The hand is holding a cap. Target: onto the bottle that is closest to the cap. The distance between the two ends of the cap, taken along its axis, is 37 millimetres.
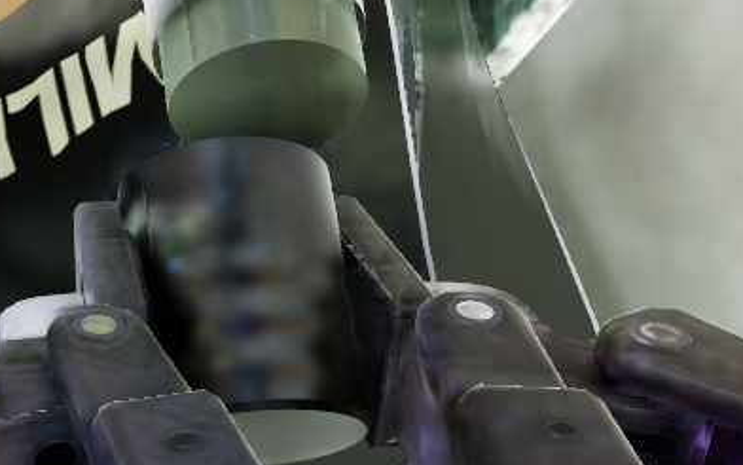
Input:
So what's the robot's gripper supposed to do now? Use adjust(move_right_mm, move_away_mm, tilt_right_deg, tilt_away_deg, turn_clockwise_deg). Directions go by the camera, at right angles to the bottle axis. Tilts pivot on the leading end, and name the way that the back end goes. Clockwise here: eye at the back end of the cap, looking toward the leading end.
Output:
adjust(8.0, -12.8, 0, -5, 0)
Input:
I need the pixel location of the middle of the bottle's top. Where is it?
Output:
x=267, y=104
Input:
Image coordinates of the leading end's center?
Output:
x=221, y=189
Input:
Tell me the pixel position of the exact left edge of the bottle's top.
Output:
x=168, y=118
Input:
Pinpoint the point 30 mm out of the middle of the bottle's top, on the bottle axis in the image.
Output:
x=297, y=297
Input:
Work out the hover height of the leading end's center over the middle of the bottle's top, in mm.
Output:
4.8
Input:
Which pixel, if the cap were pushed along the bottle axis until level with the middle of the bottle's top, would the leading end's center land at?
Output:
x=218, y=162
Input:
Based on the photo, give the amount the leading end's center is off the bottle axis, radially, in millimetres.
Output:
15.1
